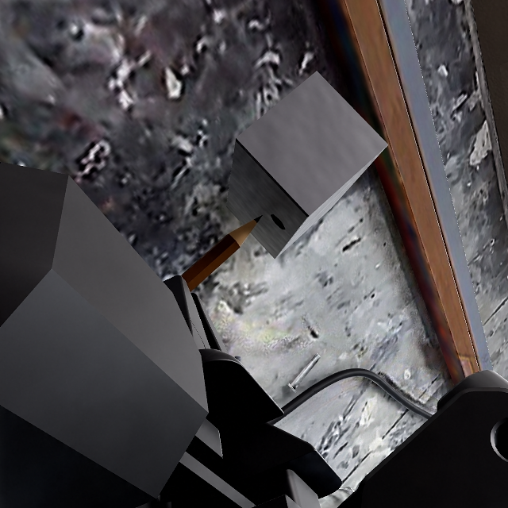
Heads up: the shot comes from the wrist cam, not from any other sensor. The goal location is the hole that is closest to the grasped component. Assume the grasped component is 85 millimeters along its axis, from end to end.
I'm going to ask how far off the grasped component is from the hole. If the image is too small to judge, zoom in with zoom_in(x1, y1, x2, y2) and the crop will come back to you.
zoom_in(200, 160, 330, 290)
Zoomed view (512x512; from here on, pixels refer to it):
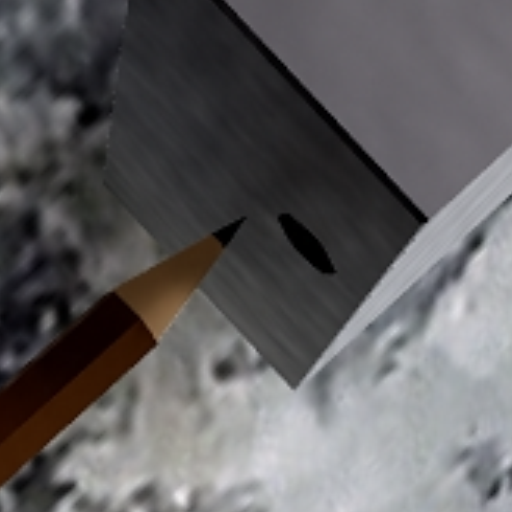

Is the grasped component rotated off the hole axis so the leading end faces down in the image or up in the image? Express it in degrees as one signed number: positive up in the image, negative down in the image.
0

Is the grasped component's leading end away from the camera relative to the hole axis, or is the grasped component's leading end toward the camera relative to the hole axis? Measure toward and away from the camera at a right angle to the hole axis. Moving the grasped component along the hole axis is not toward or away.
away
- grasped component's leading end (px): (247, 215)
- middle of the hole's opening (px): (306, 244)
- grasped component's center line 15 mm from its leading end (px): (132, 318)
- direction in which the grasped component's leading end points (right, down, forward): [0.73, -0.66, 0.19]
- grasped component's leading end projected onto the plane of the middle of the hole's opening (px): (260, 203)
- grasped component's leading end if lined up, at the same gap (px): (293, 256)
